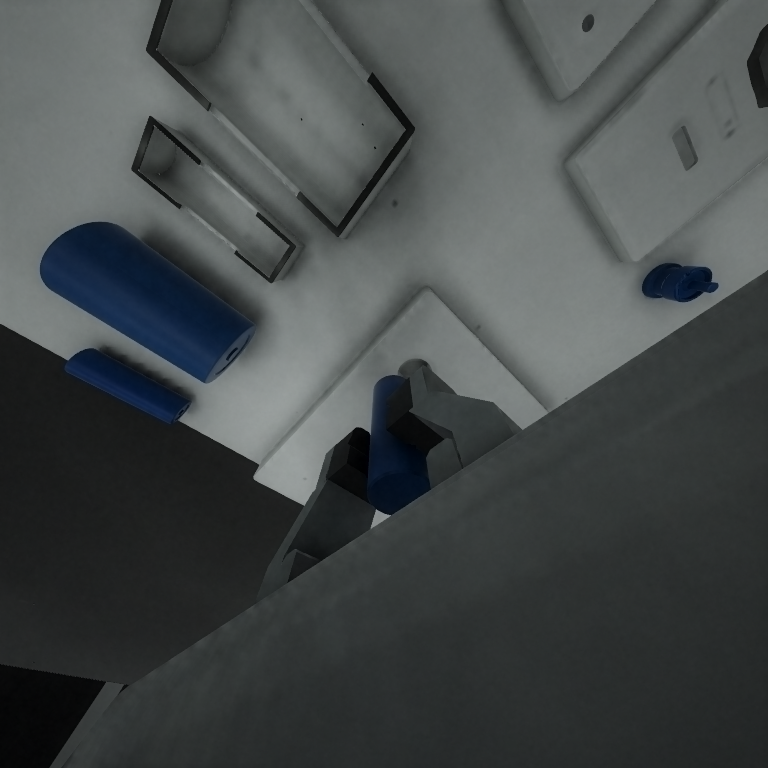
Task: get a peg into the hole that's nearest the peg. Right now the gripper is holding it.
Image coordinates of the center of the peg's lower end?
(392, 392)
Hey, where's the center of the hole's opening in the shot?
(414, 374)
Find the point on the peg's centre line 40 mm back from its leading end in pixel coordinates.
(398, 465)
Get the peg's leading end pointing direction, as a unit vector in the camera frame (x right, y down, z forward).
[-0.01, -0.47, 0.88]
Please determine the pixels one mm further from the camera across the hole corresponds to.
1.8
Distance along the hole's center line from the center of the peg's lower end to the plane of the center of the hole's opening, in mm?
20.9 mm
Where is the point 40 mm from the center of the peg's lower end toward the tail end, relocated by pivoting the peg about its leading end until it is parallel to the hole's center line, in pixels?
(398, 466)
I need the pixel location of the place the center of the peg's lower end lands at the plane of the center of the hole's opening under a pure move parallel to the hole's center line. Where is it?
(391, 370)
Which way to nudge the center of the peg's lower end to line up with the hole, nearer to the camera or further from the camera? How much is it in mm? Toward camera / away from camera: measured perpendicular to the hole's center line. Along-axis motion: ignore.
Further, 4.5 mm
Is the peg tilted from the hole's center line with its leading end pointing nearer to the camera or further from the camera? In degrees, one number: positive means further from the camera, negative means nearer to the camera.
+0.5
